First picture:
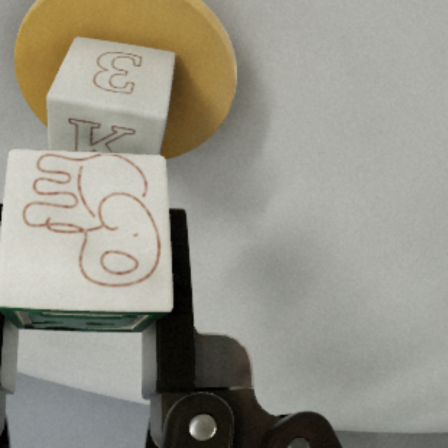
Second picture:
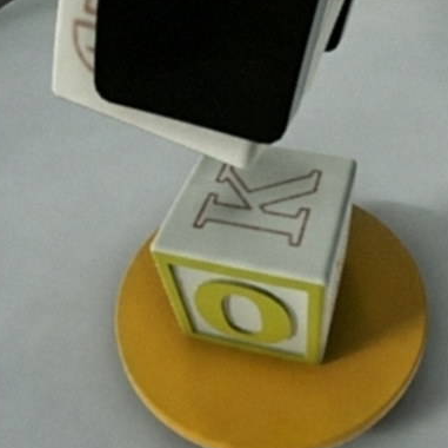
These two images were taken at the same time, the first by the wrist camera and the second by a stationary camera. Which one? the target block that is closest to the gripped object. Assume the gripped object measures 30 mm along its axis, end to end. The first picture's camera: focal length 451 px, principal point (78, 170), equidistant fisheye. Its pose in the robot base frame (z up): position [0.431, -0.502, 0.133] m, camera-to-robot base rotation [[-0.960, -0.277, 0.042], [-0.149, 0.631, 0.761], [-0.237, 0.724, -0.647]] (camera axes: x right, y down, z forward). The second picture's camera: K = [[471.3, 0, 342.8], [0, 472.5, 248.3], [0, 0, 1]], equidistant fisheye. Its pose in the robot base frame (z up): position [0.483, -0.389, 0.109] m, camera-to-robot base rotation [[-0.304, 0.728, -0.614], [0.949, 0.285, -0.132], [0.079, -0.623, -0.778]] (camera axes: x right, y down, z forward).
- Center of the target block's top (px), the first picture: (102, 149)
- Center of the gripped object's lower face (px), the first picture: (84, 183)
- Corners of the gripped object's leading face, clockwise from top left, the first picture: (8, 145), (166, 152), (141, 211), (20, 206)
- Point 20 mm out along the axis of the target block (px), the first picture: (84, 208)
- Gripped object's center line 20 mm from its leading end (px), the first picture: (81, 272)
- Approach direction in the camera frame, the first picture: [0.24, -0.72, 0.65]
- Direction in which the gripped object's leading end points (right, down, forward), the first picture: [0.03, -0.89, 0.46]
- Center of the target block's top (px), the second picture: (260, 197)
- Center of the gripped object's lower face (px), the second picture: (191, 91)
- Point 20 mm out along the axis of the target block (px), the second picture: (254, 100)
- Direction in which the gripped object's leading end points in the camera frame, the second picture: [-0.35, 0.70, 0.62]
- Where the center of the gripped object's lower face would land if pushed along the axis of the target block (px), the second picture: (207, 189)
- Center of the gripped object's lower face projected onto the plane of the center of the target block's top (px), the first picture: (103, 121)
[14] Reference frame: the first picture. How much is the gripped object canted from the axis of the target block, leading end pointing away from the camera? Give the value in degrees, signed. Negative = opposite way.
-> -13
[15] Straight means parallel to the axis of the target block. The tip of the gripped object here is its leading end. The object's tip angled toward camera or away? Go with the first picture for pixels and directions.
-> toward
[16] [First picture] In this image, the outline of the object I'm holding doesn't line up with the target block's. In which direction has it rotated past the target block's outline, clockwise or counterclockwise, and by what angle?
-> Clockwise, 3°.
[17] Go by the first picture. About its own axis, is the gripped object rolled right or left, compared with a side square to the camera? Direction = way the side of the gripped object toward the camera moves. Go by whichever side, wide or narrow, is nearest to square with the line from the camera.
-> Right
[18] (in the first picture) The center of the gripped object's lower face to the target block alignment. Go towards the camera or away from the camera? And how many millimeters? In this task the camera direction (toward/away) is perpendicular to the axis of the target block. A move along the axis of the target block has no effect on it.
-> 10 mm away
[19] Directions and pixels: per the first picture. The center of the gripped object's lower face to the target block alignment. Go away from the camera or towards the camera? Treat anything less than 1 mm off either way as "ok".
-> Away
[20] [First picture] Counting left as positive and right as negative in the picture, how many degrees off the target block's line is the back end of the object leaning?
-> -14°
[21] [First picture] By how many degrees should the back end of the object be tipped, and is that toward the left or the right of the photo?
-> 14°, toward the left.
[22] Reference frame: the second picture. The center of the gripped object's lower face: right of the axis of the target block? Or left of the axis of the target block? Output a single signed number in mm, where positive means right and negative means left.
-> -9
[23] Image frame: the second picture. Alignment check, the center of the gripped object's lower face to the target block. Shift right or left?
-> Right
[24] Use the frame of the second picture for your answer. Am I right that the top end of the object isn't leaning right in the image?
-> No
